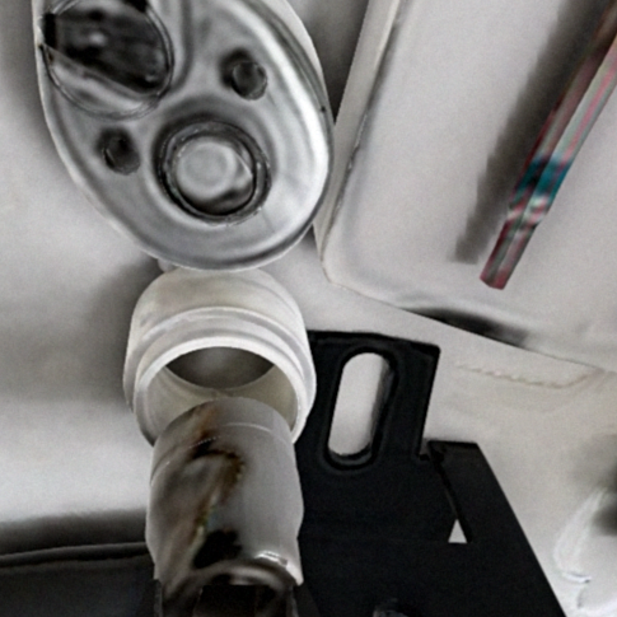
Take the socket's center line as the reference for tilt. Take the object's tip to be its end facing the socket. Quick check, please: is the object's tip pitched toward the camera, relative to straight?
Yes
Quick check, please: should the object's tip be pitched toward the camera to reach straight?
No
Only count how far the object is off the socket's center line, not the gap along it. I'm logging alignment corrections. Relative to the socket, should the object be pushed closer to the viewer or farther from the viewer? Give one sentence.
It should be pushed closer to the viewer.
